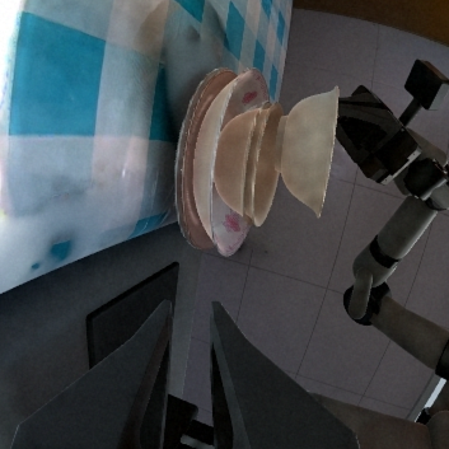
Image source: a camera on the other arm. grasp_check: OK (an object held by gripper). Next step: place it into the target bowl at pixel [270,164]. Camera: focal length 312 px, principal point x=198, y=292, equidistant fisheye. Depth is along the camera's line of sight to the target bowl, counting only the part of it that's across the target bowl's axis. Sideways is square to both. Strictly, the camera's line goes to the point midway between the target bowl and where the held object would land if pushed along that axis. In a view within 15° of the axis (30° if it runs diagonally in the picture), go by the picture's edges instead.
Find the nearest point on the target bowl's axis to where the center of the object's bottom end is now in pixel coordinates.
x=277, y=165

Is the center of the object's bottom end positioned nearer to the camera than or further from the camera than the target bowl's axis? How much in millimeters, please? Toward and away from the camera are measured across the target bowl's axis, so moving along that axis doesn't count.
Can't tell exactly from this view: somewhere between 12 mm nearer and 13 mm further. A closer look or another angle would help.

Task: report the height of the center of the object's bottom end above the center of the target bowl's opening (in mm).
6

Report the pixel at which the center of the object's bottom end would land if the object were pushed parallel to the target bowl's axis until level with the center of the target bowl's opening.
x=272, y=142

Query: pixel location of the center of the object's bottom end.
x=279, y=143

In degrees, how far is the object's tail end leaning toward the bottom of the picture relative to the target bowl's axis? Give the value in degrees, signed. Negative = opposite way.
-2

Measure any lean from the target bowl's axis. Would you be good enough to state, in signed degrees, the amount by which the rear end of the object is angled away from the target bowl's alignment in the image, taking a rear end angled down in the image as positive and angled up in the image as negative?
-2°

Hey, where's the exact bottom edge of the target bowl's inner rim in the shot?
x=260, y=220

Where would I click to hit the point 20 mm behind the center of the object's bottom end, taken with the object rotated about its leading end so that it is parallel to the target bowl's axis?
x=302, y=147

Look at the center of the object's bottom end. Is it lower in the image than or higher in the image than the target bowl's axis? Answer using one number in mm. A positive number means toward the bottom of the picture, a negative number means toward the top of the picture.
-20

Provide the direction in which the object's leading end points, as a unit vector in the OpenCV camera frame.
[-0.93, -0.23, 0.29]
